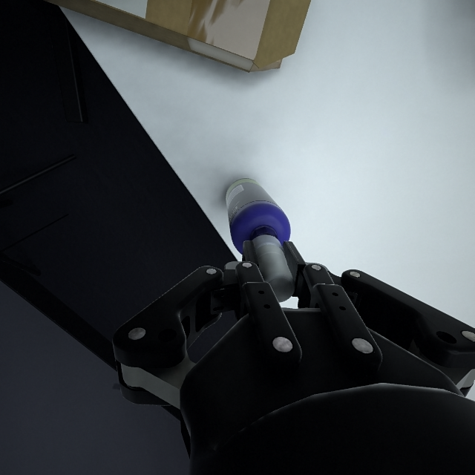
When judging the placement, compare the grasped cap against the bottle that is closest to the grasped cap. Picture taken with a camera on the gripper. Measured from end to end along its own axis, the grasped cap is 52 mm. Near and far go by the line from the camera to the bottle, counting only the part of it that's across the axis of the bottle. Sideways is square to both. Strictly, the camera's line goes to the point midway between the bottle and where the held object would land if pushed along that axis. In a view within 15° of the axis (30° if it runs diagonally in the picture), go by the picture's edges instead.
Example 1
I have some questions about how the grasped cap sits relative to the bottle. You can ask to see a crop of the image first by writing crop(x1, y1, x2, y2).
crop(220, 200, 330, 310)
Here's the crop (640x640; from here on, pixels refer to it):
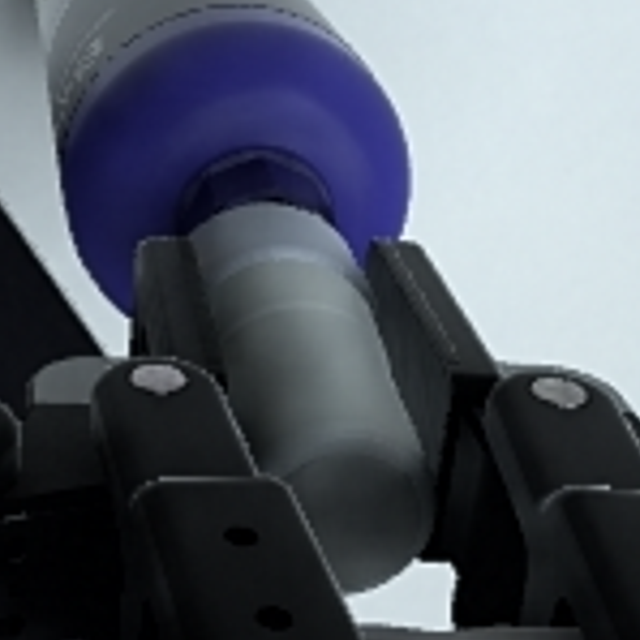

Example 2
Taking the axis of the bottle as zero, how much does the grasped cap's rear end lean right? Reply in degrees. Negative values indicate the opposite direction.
-1

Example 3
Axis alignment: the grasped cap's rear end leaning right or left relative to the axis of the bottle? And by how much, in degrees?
left, 1 degree

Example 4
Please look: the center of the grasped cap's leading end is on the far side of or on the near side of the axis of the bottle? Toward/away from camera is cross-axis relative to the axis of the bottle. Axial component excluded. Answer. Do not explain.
far side

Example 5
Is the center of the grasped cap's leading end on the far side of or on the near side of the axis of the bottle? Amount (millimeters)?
far side, 3.7 mm

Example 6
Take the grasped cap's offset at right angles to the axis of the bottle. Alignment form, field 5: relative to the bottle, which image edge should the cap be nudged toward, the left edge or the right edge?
Right edge

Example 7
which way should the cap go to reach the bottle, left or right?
right

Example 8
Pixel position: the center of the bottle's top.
(269, 258)

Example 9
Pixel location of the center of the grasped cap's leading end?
(259, 293)

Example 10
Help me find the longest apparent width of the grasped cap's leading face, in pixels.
198 px

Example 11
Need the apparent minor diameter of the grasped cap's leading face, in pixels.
177 px

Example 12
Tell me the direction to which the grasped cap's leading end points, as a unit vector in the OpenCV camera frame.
[-0.05, -0.37, 0.93]

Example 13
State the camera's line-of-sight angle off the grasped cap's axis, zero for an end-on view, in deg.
26 degrees

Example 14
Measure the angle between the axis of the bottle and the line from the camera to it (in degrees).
26 degrees

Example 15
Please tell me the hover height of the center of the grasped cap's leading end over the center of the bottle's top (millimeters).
0.8 mm

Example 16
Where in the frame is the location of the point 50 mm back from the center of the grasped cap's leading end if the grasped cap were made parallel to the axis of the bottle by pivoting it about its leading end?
(352, 520)

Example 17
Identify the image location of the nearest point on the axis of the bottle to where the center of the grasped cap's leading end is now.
(270, 261)

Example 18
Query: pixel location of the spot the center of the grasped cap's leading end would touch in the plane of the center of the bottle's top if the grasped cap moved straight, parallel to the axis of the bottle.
(258, 291)
